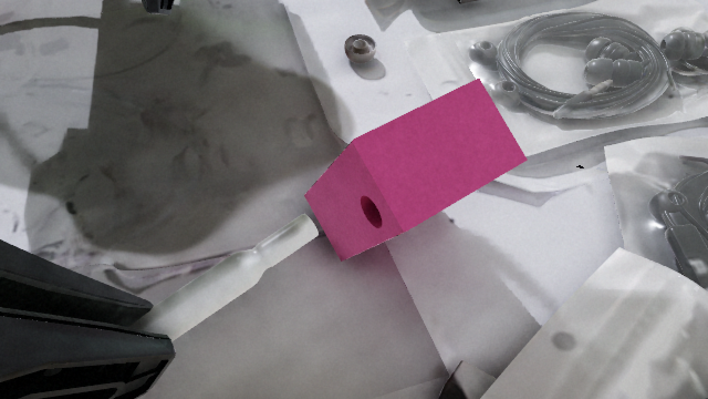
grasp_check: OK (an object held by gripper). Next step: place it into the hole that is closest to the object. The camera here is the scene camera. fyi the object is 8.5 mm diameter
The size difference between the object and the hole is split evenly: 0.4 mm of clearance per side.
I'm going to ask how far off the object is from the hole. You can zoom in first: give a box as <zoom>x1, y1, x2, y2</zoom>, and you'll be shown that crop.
<zoom>150, 70, 470, 390</zoom>
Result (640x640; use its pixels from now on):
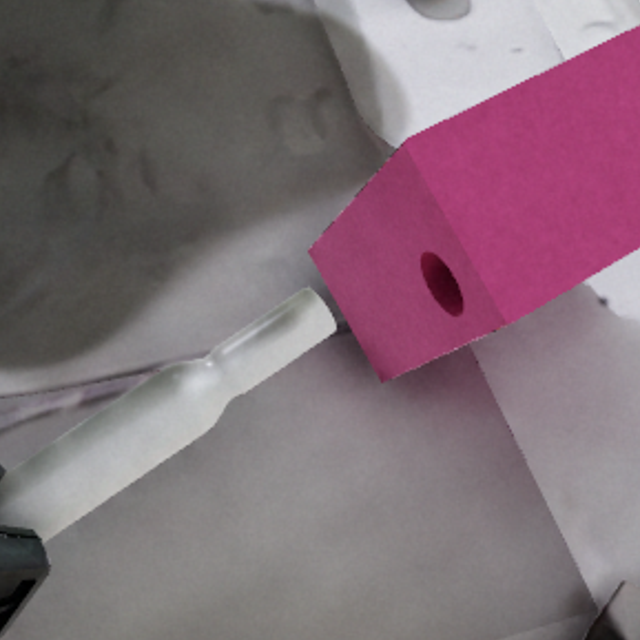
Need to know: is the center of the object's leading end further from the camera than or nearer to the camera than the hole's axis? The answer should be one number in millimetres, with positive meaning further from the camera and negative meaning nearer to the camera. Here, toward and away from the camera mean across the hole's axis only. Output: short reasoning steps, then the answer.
Leading end at (323, 307), hole at (441, 284)
Gap along the axis ≈ 17.8 mm
Pushed straight in, it lands at (447, 240)
Its miss has a component of 26.0 px nearer to the camera
Scale that way ≈ 3.16 px/mm
Offset = 26.0 / 3.16 = 8.2 mm
So: -8.2
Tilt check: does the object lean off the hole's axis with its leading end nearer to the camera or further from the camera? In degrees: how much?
Nearer, 9°
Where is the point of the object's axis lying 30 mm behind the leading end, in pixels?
(98, 459)
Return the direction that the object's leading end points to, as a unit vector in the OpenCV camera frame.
[0.81, -0.55, 0.23]
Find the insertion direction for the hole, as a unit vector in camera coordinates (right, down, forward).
[0.82, -0.44, 0.37]
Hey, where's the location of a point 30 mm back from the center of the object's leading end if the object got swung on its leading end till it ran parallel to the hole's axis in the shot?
(83, 436)
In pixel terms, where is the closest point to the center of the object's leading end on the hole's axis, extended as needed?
(324, 349)
